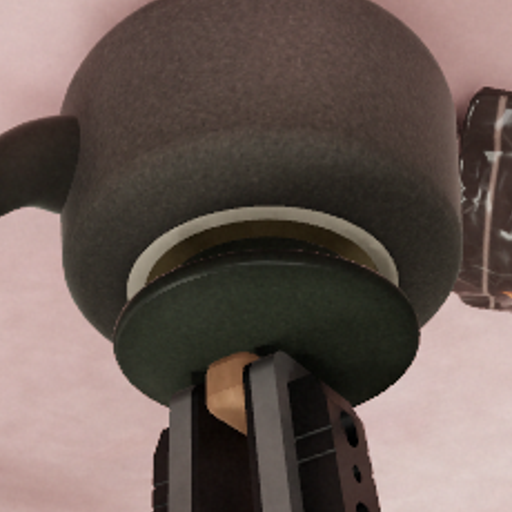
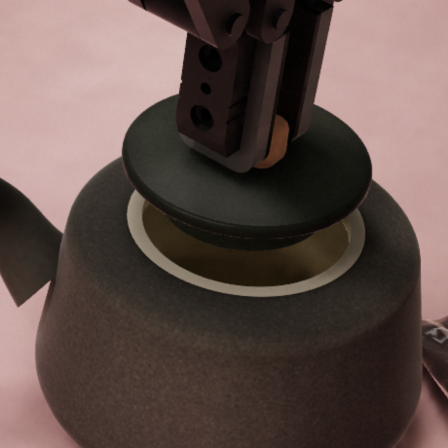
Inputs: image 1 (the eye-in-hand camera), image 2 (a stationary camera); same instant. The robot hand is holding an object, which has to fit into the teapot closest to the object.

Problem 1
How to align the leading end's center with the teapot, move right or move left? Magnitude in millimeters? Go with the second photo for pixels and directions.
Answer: right, 1.6 mm
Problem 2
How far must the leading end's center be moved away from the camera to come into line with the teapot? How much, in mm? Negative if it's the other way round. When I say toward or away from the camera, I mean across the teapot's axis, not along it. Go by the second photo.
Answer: -3.7
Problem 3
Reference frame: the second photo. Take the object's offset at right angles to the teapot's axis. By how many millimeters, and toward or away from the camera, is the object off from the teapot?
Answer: 3.7 mm away from the camera.
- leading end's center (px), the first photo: (263,301)
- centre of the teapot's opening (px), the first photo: (262,298)
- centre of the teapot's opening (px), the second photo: (246,220)
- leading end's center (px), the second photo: (242,199)
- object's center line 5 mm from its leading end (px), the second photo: (244,182)
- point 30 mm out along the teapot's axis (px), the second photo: (259,118)
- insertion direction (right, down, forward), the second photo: [-0.10, 0.80, 0.59]
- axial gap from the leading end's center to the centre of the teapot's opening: 3.6 mm
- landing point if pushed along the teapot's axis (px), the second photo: (241,210)
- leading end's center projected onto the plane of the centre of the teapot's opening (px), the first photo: (262,287)
